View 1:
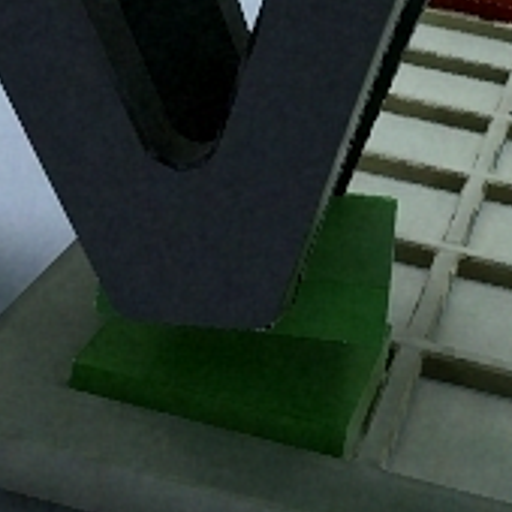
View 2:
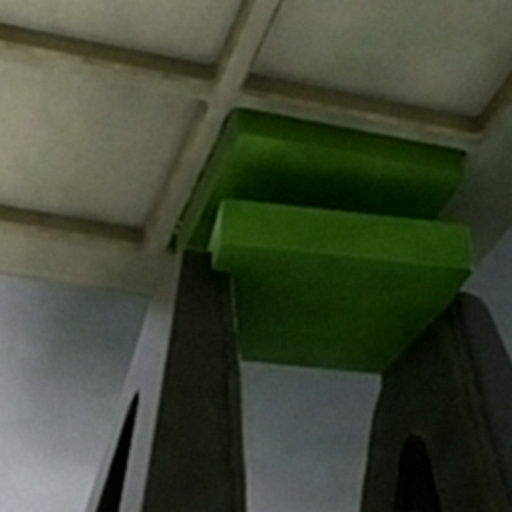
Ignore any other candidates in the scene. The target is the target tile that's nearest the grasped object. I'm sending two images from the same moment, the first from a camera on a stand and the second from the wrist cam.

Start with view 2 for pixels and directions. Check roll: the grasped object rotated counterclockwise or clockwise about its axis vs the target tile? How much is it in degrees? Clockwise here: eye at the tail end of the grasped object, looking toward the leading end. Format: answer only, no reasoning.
7.7 deg counterclockwise
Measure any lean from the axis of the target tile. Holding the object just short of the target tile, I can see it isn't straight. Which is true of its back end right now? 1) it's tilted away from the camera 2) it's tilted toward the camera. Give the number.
1
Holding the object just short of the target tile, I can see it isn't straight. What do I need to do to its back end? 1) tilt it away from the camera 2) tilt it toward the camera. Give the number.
2
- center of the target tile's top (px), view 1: [242, 340]
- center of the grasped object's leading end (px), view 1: [253, 279]
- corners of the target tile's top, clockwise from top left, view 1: [152, 263], [396, 322], [347, 431], [69, 361]
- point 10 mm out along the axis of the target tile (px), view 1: [258, 241]
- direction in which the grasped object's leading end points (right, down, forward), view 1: [-0.09, 0.97, 0.24]
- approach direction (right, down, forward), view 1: [-0.16, 0.95, 0.27]
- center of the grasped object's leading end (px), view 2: [318, 272]
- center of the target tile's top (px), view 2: [313, 226]
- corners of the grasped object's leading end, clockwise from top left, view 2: [222, 196], [470, 223], [398, 336], [187, 315]
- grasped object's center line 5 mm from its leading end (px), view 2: [319, 313]
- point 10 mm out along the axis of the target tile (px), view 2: [317, 301]
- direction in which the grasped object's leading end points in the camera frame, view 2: [0.05, -0.86, 0.50]
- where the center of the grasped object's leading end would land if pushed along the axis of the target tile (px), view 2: [315, 225]
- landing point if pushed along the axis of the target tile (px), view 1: [243, 341]
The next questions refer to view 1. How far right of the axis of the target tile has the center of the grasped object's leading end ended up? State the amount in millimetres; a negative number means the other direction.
0.1
